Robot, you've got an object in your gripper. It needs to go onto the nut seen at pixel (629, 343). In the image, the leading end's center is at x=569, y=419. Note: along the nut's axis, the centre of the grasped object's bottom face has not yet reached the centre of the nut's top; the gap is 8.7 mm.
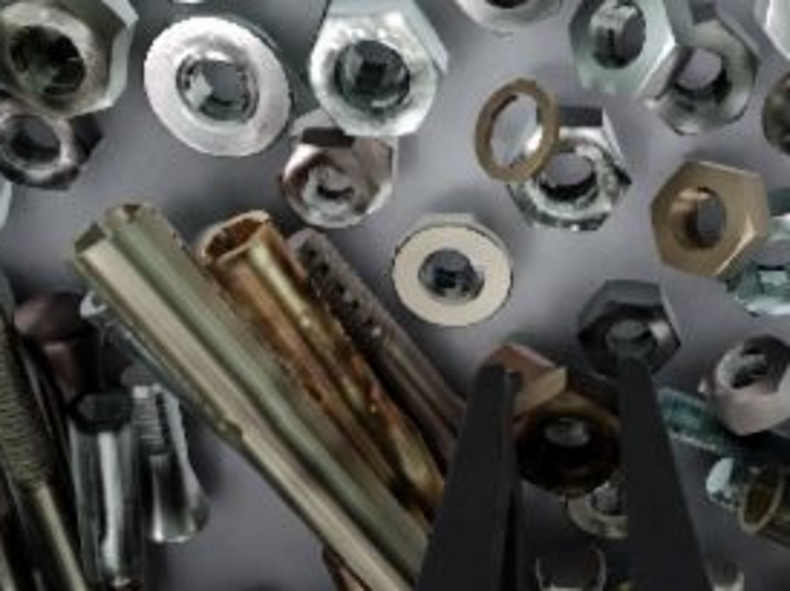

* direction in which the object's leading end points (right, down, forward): [0.03, -0.52, 0.85]
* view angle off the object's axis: 32°
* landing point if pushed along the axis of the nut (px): x=569, y=379
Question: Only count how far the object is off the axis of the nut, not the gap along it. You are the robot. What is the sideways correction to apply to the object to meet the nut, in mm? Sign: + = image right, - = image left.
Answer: +8.5 mm
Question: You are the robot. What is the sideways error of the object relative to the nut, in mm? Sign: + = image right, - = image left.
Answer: -8.5 mm
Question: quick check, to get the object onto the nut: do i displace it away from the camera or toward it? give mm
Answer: toward the camera, 5.7 mm
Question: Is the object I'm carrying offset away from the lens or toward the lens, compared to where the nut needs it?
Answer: It's offset away from the lens.
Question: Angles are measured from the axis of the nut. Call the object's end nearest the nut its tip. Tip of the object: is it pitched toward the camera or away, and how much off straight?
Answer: Away, 9°
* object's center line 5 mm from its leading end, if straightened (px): x=569, y=443
